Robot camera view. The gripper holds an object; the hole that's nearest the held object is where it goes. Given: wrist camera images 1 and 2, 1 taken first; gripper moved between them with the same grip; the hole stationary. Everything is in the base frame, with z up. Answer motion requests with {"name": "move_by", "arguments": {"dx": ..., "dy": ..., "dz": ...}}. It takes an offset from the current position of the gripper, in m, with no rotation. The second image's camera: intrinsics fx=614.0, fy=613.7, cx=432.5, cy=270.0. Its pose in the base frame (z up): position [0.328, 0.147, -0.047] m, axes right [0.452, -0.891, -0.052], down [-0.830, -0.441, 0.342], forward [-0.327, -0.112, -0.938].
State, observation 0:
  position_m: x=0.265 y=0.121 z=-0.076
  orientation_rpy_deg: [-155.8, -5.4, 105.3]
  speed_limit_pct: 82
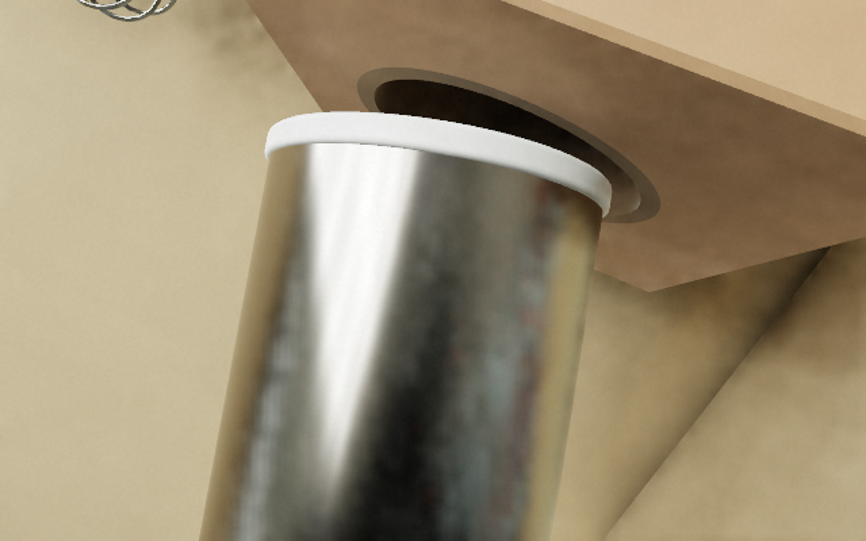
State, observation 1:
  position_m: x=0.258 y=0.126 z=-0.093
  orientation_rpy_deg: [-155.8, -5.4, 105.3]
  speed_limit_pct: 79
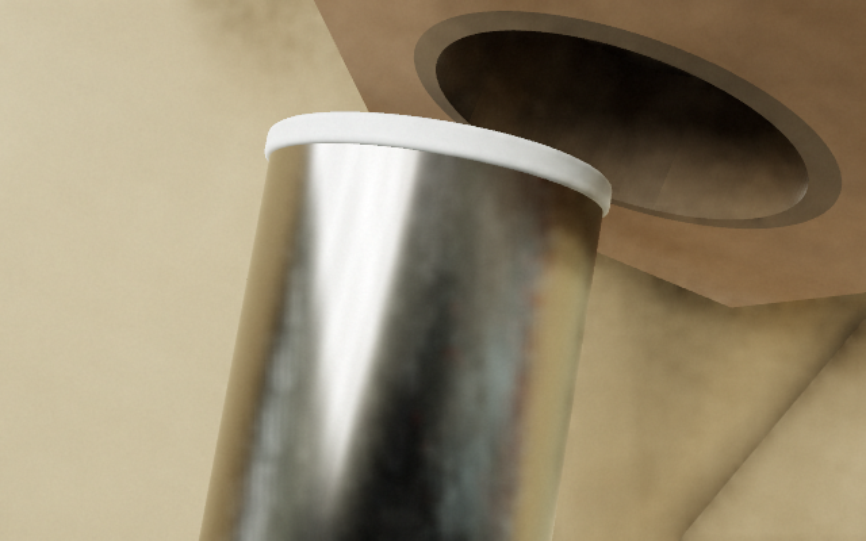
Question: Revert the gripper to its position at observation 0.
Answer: {"name": "move_by", "arguments": {"dx": 0.007, "dy": -0.005, "dz": 0.017}}
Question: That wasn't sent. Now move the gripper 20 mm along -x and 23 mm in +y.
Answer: {"name": "move_by", "arguments": {"dx": -0.020, "dy": 0.023, "dz": 0.000}}
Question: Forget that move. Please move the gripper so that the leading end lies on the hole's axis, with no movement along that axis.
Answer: {"name": "move_by", "arguments": {"dx": 0.002, "dy": -0.013, "dz": 0.005}}
